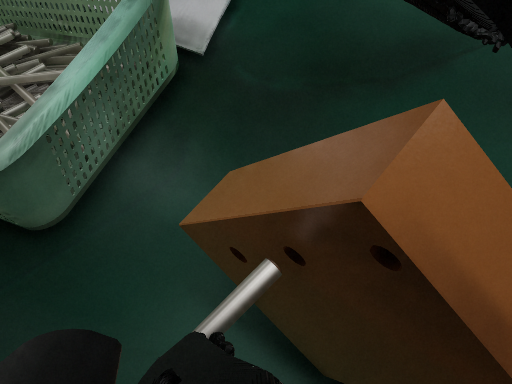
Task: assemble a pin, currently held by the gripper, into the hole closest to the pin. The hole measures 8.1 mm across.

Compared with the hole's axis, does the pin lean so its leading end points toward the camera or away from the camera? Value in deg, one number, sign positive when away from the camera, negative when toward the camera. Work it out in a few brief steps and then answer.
If it were straight, the pin would be seen about 73° from end-on
It's seen about 83° from end-on
Its tail end leans 83 - 73 = 10° away from the camera, so its leading end points toward the camera
Answer: -10
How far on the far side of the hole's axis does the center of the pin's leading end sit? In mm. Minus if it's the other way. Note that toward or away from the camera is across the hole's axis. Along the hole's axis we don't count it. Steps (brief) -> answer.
Leading end at (275, 264), hole at (294, 256)
Gap along the axis ≈ 6.8 mm
Pushed straight in, it lands at (290, 246)
Its miss has a component of 4.9 px toward the camera
Scale that way ≈ 1.19 px/mm
Offset = 4.9 / 1.19 = 4.1 mm
Answer: -4.1
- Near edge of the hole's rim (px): (297, 252)
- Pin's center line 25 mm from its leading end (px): (207, 332)
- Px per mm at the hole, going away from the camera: 1.2
